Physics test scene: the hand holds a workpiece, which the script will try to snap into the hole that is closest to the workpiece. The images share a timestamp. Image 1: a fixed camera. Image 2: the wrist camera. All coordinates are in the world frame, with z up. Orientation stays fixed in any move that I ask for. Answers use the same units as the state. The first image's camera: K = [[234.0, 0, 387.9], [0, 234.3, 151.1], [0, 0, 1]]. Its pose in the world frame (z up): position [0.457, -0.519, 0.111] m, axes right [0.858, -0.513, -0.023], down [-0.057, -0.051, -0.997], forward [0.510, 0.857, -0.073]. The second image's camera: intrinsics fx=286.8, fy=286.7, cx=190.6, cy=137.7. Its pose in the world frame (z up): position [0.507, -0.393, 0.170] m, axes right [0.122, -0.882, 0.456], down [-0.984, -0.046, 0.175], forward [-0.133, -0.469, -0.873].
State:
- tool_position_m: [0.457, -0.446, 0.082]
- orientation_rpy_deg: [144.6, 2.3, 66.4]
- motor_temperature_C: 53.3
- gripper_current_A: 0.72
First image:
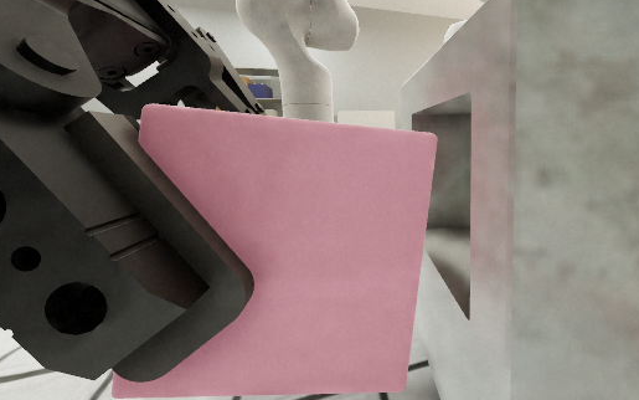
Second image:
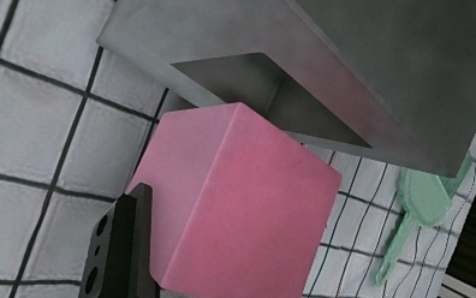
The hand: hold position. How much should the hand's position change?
[0.000, 0.000, 0.000]
